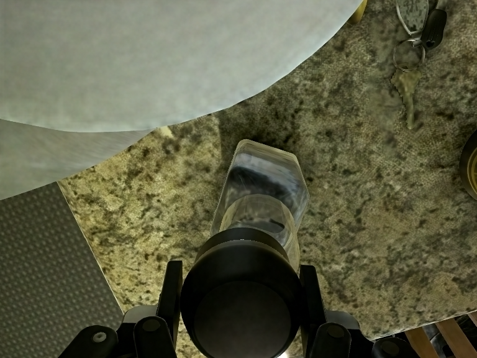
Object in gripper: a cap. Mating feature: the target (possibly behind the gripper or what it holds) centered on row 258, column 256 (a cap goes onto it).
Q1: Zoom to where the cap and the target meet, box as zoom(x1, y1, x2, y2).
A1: zoom(140, 168, 330, 358)
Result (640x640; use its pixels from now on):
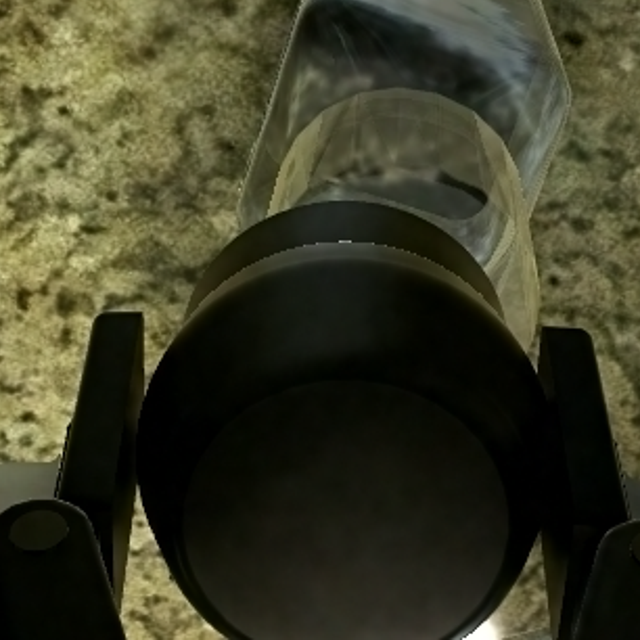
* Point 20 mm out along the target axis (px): (391, 369)
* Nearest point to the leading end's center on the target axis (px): (393, 338)
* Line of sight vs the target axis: 26°
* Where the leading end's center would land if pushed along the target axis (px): (348, 318)
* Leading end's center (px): (344, 351)
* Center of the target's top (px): (394, 305)
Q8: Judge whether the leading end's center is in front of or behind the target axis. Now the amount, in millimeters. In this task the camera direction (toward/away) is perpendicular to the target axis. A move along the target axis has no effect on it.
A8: 2.8 mm behind
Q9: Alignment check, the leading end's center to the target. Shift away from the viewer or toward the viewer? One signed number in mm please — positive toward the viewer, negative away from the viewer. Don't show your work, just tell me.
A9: 2.8
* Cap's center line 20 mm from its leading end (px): (344, 424)
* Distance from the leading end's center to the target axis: 7.5 mm
